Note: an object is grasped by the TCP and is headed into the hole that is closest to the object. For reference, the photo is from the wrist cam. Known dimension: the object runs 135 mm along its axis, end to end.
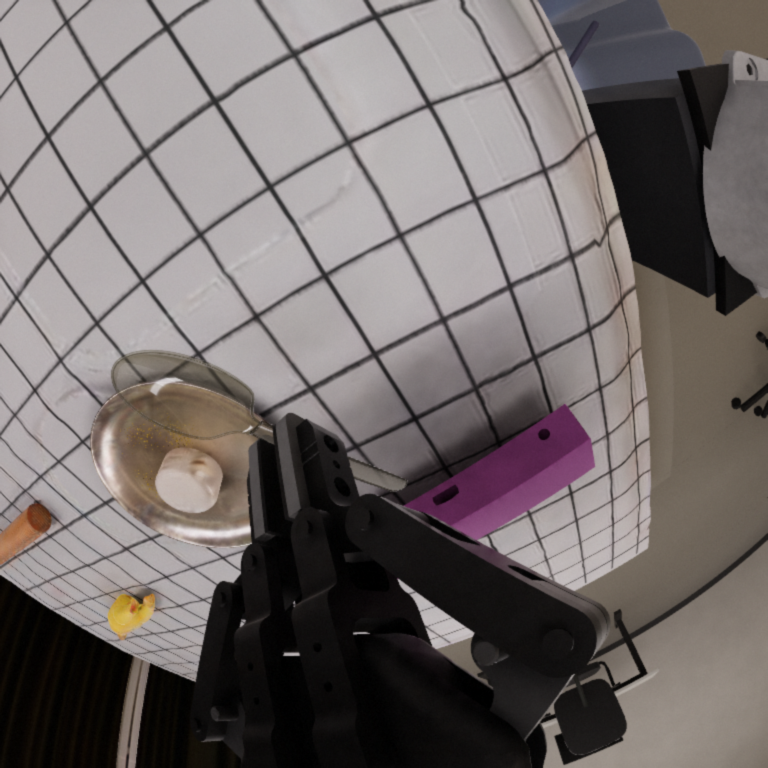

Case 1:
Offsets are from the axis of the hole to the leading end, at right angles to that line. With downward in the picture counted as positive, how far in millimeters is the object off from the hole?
+6.3 mm

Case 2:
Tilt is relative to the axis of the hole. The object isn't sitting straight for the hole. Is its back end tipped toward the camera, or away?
Away

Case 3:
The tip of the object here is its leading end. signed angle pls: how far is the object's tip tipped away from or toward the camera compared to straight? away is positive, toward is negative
-3.8°

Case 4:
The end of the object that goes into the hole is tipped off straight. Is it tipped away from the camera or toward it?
toward

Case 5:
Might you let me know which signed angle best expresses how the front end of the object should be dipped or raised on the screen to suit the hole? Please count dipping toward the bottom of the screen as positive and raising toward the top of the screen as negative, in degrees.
+4.2°

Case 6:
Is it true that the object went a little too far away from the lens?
Yes

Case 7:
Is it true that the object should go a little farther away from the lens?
No

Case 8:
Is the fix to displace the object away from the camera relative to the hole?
No
